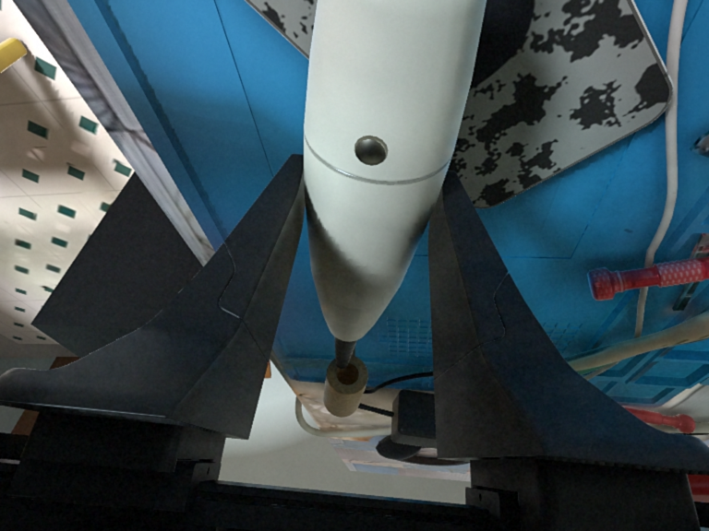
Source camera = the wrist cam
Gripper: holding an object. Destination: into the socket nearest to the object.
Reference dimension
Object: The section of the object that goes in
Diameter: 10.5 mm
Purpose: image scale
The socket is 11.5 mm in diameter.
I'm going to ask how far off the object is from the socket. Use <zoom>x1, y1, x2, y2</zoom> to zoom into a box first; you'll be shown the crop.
<zoom>300, 310, 400, 410</zoom>
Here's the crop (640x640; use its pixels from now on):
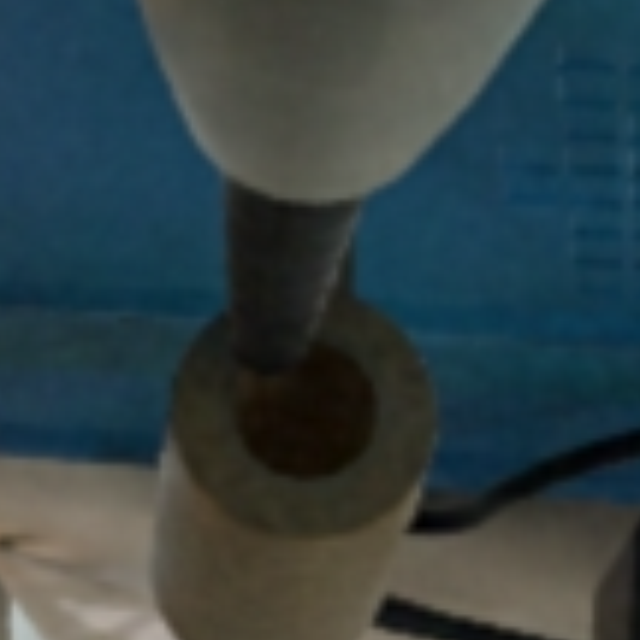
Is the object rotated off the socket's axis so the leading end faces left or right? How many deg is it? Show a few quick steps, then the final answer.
Leading end at [268, 337]
30 mm back along its center line: [298, 161]
If it were straight, that would be at [303, 163]
The difference has a component of 5.8 px left
At about 14.54 px/mm, that's 5.8 / 14.54 = 0.4 mm
Its tail end leans asin(0.4 / 30) = 1° that way, so its leading end points right
=> Right, 1°
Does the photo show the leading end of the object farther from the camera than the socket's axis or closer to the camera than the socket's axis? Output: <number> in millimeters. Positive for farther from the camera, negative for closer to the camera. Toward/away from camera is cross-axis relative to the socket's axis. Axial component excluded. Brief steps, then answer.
Leading end at [268, 337], socket at [305, 408]
Gap along the axis ≈ 3.8 mm
Pushed straight in, it lands at [264, 357]
Its miss has a component of 41.2 px farther from the camera
Scale that way ≈ 12.0 px/mm
Offset = 41.2 / 12.0 = 3.4 mm
=> 3.4
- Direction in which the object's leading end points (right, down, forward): [-0.09, 0.60, 0.79]
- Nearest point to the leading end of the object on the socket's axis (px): [309, 389]
